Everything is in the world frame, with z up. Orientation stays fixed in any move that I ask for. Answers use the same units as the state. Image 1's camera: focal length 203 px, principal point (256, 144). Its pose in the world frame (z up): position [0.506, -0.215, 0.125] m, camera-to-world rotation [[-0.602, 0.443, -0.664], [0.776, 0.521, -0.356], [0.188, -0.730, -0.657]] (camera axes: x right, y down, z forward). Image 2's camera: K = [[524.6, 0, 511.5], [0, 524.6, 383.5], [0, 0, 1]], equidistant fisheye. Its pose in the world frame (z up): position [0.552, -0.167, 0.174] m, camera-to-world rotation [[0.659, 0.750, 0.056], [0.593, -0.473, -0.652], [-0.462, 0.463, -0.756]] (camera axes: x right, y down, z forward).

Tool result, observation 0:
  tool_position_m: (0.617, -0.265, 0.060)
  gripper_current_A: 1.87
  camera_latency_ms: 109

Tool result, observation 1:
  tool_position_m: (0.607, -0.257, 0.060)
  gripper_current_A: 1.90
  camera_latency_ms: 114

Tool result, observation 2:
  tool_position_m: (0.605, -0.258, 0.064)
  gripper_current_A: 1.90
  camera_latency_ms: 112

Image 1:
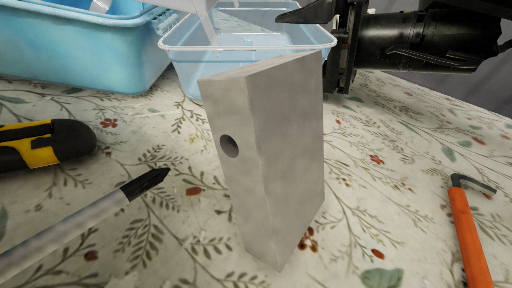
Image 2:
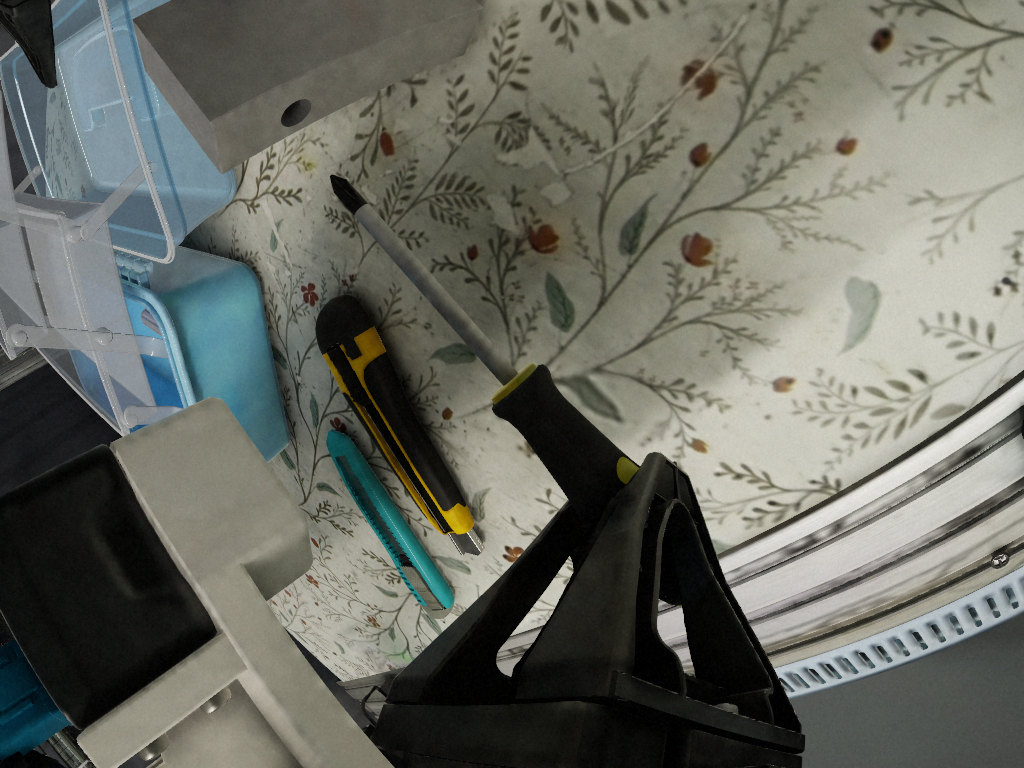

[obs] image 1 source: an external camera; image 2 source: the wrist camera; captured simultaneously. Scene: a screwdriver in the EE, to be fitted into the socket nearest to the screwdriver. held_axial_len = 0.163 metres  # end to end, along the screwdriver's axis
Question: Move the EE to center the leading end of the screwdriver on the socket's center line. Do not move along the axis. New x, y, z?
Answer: (0.605, -0.253, 0.063)
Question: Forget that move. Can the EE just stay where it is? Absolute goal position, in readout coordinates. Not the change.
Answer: (0.605, -0.258, 0.064)
